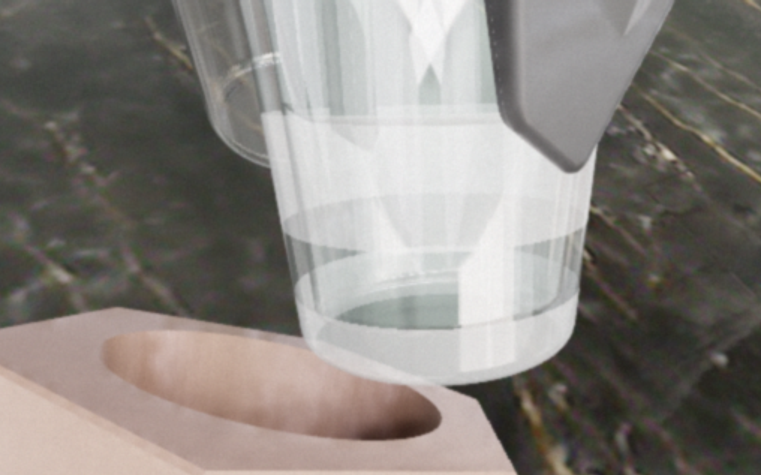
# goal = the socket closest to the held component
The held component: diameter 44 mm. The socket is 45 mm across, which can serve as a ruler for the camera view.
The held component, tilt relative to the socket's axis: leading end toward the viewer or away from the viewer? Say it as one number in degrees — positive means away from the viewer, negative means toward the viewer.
14

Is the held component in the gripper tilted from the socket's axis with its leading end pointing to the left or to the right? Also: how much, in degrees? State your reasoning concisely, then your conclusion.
Leading end at (438, 334)
30 mm back along its center line: (432, 117)
If it were straight, that would be at (492, 132)
The difference has a component of 65.1 px to the left
At about 7.18 px/mm, that's 65.1 / 7.18 = 9.1 mm
Its tail end leans asin(9.1 / 30) = 18° that way, so its leading end points to the right
Final answer: 18° right

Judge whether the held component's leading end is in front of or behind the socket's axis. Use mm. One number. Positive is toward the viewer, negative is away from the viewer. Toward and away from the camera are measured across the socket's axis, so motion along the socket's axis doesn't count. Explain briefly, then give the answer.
Leading end at (438, 334), socket at (288, 377)
Gap along the axis ≈ 9.7 mm
Pushed straight in, it lands at (423, 389)
Its miss has a component of 21.2 px away from the viewer
Scale that way ≈ 1.47 px/mm
Offset = 21.2 / 1.47 = 14.4 mm
Final answer: -14.4

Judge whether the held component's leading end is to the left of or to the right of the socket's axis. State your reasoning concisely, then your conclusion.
Leading end at (438, 334), socket at (288, 377)
Gap along the axis ≈ 9.7 mm
Pushed straight in, it lands at (423, 389)
Its miss has a component of 133.3 px to the right
Scale that way ≈ 6.46 px/mm
Offset = 133.3 / 6.46 = 20.6 mm
Final answer: Right
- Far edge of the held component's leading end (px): (429, 295)
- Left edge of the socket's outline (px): (116, 335)
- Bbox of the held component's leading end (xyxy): [309, 295, 567, 392]
